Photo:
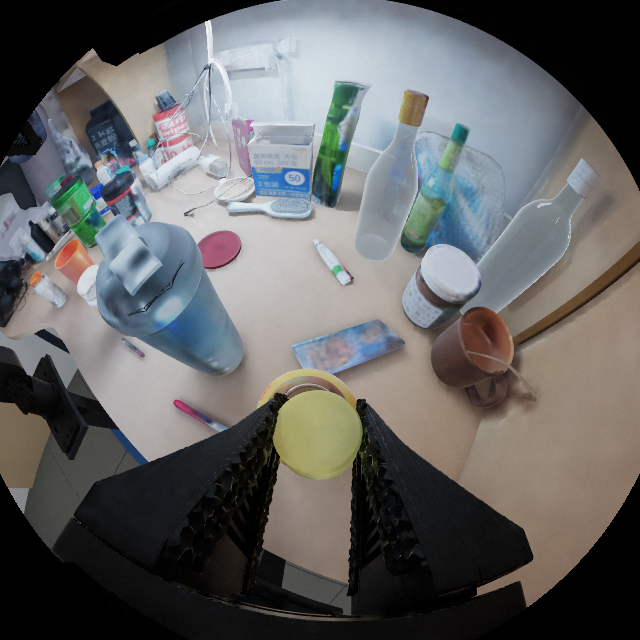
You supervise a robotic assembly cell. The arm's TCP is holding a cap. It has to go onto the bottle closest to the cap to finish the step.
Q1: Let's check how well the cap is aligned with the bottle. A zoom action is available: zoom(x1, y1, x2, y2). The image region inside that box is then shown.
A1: zoom(200, 320, 410, 530)
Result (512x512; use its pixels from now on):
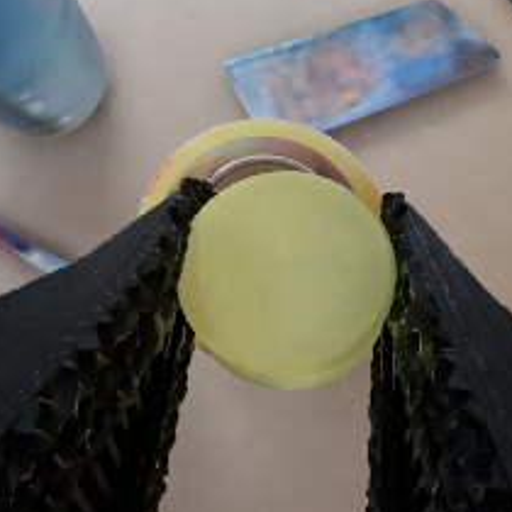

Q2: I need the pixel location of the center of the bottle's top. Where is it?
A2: (265, 227)

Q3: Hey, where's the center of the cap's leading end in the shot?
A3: (289, 296)

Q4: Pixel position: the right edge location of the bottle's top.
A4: (339, 227)

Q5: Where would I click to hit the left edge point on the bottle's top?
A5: (191, 225)

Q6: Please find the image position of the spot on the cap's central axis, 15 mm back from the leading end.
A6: (285, 270)

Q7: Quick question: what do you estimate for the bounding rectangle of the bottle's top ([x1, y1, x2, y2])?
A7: [192, 157, 338, 299]

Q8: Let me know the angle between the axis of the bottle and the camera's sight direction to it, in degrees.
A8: 3.9°

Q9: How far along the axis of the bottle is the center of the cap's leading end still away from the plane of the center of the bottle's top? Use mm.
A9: Unclear from nearly end-on: probably 1 to 12 mm. A side view would settle it.

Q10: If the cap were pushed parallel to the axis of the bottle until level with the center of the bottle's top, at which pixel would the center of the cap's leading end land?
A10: (287, 294)

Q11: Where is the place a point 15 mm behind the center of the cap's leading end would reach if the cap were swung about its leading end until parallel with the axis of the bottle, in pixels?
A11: (294, 301)

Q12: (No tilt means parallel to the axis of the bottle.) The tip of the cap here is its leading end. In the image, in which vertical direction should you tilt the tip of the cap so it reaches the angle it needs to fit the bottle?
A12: Up

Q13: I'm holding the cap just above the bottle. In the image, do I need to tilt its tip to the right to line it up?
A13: No

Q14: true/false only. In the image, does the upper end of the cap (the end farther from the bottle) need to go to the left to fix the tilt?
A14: false

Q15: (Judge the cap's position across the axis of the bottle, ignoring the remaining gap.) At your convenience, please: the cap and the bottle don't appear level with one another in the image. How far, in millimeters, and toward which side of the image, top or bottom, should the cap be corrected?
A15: Toward the top, 11.5 mm

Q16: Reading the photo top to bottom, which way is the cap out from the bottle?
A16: Toward the bottom
